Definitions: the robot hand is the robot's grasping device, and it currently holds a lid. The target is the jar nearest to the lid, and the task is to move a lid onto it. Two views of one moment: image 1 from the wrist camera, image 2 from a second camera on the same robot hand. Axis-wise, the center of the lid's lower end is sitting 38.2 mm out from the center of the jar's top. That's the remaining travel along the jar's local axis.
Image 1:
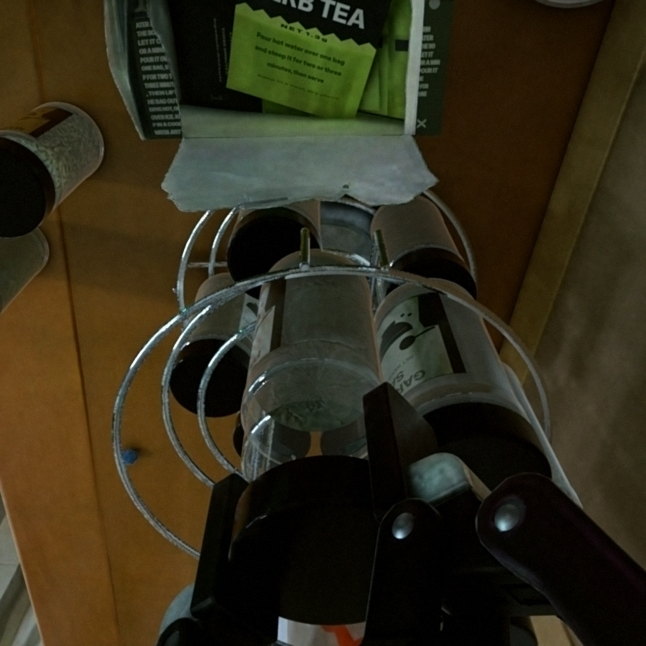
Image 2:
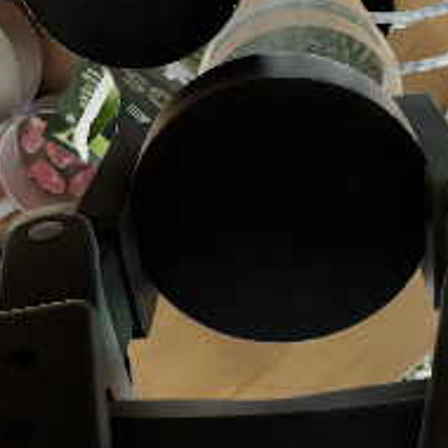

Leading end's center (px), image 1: [330, 522]
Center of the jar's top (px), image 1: [315, 420]
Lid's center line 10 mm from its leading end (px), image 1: [330, 559]
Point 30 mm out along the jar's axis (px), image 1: [315, 502]
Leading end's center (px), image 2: [280, 186]
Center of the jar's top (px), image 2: [299, 101]
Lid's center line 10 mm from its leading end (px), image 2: [282, 218]
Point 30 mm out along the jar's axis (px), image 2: [306, 162]
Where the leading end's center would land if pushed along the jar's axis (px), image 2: [278, 102]
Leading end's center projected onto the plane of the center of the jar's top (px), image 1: [327, 414]

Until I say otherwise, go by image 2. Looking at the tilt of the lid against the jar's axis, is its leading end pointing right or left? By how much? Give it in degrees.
1° left

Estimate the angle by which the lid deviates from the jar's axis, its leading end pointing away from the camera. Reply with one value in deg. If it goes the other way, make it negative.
0
